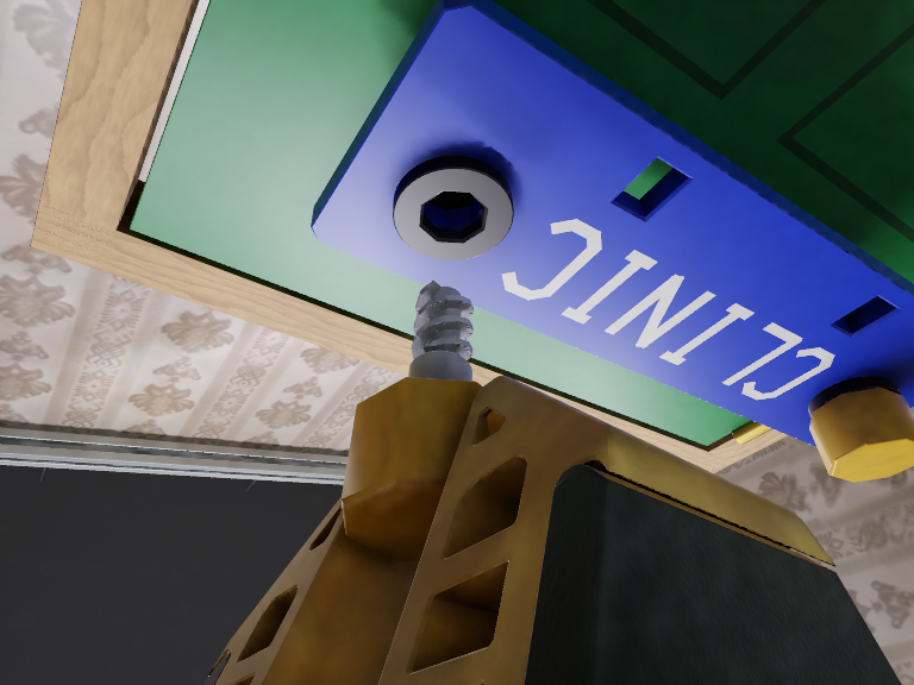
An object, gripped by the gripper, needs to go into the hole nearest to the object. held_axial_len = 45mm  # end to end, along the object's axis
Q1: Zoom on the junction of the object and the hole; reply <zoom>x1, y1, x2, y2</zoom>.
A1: <zoom>370, 110, 730, 470</zoom>
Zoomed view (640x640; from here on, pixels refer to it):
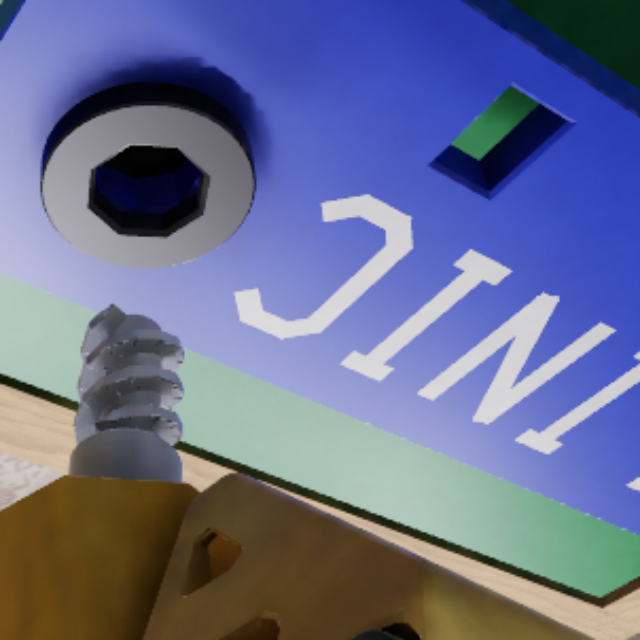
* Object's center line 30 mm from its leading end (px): [118, 579]
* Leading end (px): [133, 333]
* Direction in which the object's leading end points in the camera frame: [0.03, -0.74, 0.67]

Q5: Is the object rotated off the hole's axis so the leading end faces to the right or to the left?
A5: Right

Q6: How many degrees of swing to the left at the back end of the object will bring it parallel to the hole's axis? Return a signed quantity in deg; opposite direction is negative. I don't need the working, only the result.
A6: -4
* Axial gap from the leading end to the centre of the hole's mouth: 19.6 mm

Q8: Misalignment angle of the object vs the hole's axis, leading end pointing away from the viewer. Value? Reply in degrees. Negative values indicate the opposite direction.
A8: 4

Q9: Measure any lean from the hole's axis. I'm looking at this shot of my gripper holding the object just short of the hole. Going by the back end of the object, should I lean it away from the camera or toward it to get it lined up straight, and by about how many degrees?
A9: Away from the camera, 4°
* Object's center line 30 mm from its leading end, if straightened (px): [142, 590]
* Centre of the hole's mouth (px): [148, 192]
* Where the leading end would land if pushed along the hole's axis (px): [129, 205]

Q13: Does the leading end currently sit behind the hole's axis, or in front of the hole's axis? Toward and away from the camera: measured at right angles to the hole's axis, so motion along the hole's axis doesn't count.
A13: Behind

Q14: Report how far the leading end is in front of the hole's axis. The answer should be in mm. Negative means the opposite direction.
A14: -1.7
